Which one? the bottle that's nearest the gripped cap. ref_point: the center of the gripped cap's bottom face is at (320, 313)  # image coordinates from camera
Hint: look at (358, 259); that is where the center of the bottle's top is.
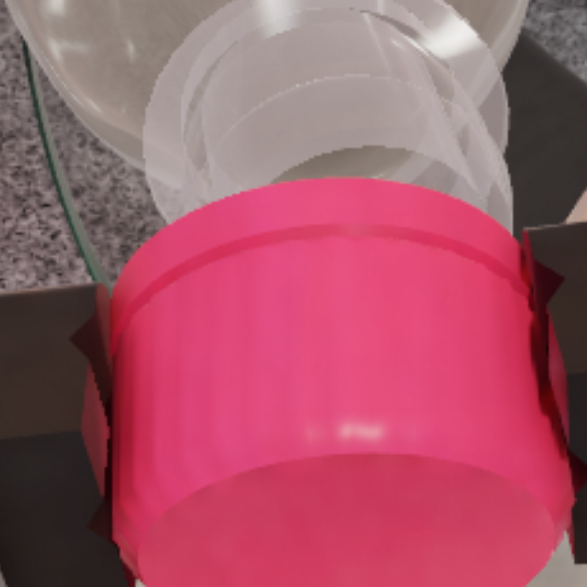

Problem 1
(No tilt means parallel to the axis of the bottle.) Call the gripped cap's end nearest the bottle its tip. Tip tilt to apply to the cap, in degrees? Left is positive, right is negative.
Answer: +7°

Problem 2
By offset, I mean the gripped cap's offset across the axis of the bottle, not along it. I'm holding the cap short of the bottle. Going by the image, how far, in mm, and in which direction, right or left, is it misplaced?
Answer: 4 mm, left

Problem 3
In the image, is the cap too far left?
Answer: Yes

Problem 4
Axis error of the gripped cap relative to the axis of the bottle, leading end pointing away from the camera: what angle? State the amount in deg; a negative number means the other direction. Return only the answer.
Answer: -15

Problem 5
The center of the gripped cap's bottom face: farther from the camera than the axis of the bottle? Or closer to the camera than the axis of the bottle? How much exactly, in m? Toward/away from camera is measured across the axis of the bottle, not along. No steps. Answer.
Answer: Closer, 0.004 m

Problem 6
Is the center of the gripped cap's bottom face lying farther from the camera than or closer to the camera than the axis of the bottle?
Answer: Closer

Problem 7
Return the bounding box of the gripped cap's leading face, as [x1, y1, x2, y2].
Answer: [110, 178, 533, 422]

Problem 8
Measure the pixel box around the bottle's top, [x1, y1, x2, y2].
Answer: [199, 124, 516, 379]

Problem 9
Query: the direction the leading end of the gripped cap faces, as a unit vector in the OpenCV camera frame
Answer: [-0.02, -0.76, 0.65]

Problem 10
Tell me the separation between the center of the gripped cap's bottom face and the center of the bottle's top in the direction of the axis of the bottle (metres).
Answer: 0.010 m

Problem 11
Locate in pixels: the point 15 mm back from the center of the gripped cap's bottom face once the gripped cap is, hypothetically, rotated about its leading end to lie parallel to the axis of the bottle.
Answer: (354, 458)

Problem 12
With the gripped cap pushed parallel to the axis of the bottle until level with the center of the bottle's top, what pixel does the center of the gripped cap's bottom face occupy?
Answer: (301, 233)

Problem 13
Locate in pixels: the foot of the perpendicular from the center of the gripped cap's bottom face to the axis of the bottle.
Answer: (381, 340)
